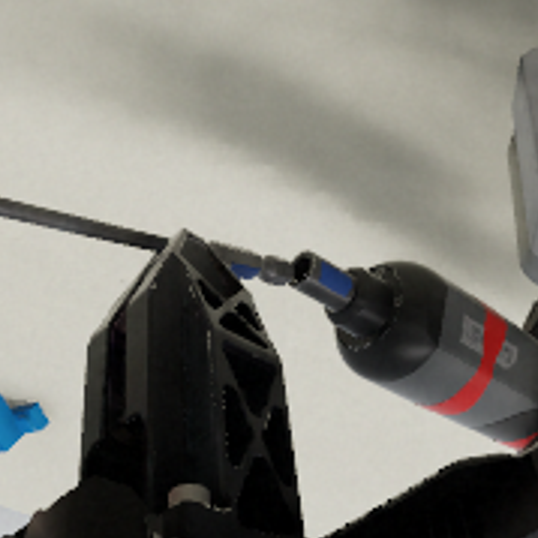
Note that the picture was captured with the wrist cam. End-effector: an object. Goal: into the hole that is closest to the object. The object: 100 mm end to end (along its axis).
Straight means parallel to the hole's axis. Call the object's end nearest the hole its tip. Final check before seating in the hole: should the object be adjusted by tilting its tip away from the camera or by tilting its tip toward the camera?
It should be adjusted by tilting its tip 17.4° toward the camera.
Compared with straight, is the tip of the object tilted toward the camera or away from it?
The tip is tilted 17.4° away from the camera.
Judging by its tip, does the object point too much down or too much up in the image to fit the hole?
up
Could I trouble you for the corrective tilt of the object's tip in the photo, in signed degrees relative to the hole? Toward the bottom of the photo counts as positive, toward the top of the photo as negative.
+10.8°
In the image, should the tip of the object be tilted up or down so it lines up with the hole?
down
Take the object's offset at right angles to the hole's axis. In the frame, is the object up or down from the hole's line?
It's down from the line in the frame.
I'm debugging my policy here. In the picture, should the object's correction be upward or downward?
Upward
